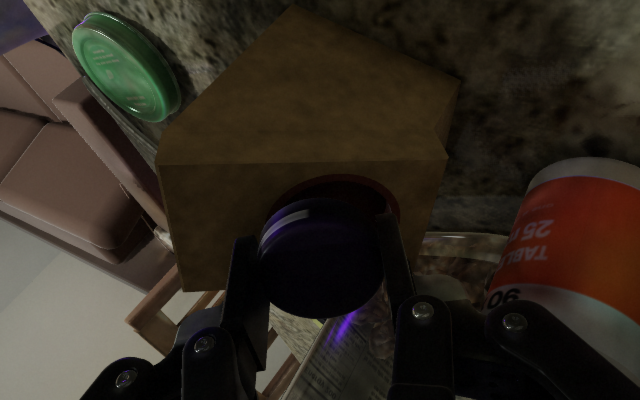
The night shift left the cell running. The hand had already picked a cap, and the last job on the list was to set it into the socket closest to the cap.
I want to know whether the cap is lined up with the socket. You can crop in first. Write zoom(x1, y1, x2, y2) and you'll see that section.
zoom(140, 90, 450, 400)
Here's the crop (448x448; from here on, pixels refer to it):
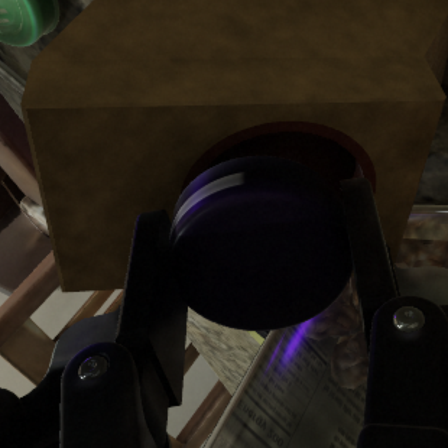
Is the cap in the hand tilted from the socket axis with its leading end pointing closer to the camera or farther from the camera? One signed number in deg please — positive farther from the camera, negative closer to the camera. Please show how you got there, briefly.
Leading end at (259, 226)
10 mm back along its center line: (260, 255)
If it were straight, that would be at (264, 259)
The difference has a component of 4.2 px closer to the camera
At about 2.92 px/mm, that's 4.2 / 2.92 = 1.4 mm
Its back end leans asin(1.4 / 10) = 8° that way, so its leading end points farther from the camera
Answer: 8
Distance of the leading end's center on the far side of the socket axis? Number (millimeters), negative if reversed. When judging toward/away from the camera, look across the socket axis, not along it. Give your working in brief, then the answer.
Leading end at (259, 226), socket at (279, 198)
Gap along the axis ≈ 9.4 mm
Pushed straight in, it lands at (254, 197)
Its miss has a component of 5.3 px closer to the camera
Scale that way ≈ 2.89 px/mm
Offset = 5.3 / 2.89 = 1.8 mm
Answer: -1.8
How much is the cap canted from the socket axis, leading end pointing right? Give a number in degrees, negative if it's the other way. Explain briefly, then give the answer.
Leading end at (259, 226)
10 mm back along its center line: (260, 255)
If it were straight, that would be at (264, 259)
The difference has a component of 3.2 px left
At about 4.56 px/mm, that's 3.2 / 4.56 = 0.7 mm
Its back end leans asin(0.7 / 10) = 4° that way, so its leading end points right
Answer: 4
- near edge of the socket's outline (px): (268, 133)
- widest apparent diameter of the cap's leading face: 173 px
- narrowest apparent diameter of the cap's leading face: 133 px
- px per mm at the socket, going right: 4.1
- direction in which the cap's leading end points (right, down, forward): [-0.03, -0.56, 0.83]
